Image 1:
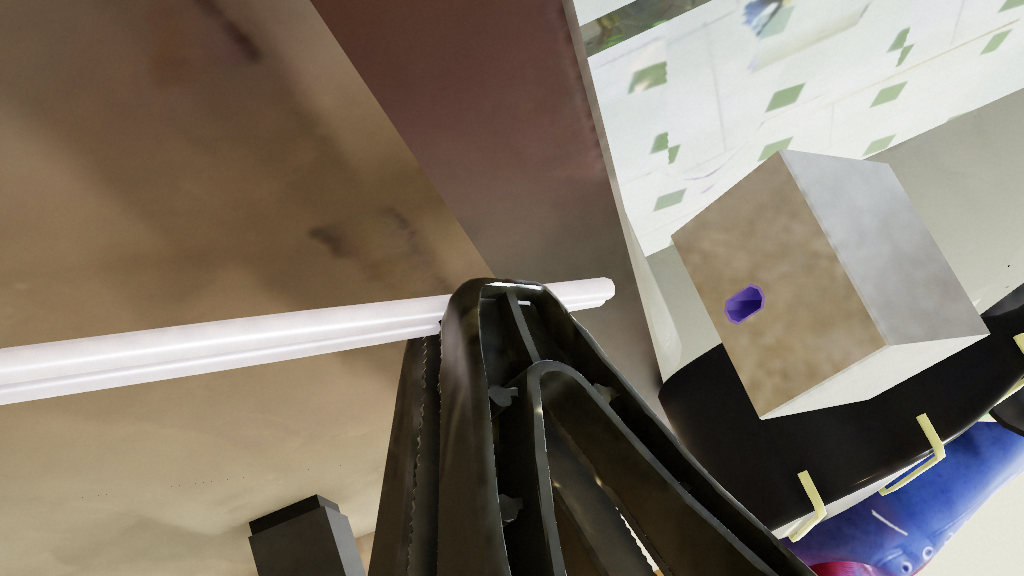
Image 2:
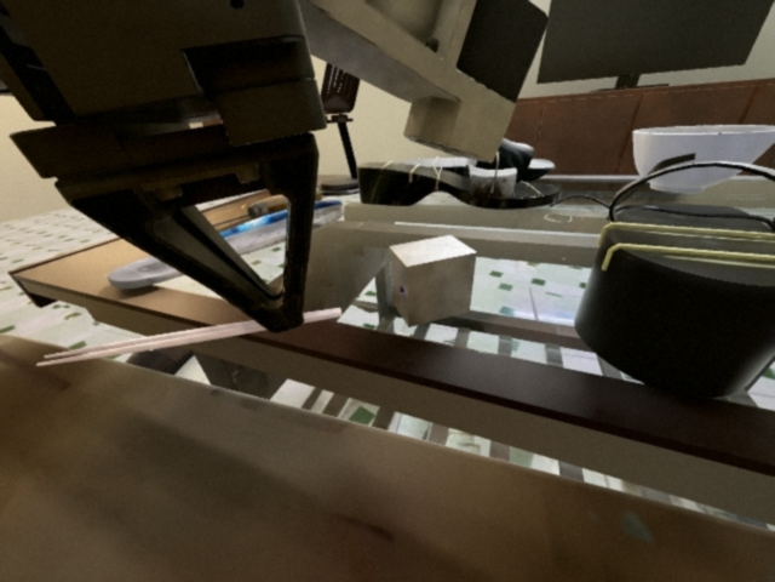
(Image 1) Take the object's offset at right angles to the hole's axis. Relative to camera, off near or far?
Far

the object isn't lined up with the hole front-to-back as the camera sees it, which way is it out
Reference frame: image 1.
back, away from the camera

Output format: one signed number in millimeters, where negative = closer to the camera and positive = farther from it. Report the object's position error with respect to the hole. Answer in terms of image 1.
1.9

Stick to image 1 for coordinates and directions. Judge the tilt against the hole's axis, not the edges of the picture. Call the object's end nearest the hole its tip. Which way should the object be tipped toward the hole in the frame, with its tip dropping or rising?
dropping

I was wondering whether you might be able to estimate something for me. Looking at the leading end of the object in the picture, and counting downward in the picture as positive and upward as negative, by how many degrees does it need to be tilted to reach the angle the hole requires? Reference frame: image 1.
+4.1°

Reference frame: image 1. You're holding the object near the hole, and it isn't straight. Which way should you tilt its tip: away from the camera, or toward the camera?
toward

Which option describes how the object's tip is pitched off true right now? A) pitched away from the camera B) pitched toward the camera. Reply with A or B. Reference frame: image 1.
A

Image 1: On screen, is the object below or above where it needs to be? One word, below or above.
above
